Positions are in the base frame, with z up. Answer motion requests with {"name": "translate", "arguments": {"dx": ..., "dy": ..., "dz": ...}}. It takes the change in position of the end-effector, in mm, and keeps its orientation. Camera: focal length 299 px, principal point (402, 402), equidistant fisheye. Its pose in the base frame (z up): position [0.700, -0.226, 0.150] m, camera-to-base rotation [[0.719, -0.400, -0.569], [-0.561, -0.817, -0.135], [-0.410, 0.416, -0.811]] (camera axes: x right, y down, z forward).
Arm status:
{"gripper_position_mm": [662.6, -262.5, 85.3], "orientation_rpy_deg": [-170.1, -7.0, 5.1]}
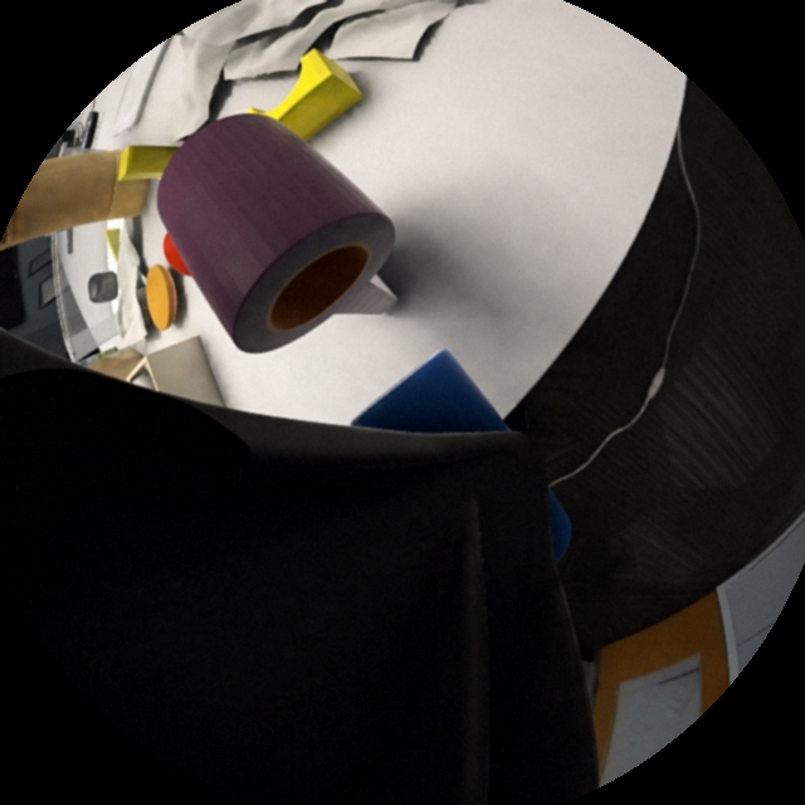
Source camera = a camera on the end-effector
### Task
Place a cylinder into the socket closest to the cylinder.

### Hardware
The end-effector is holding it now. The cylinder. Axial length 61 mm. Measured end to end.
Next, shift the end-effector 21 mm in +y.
{"name": "translate", "arguments": {"dx": 0.0, "dy": 21.0, "dz": 0.0}}
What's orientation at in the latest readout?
[-170.1, -7.0, 5.1]
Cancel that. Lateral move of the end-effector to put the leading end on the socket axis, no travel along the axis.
{"name": "translate", "arguments": {"dx": -1.5, "dy": -0.1, "dz": -2.6}}
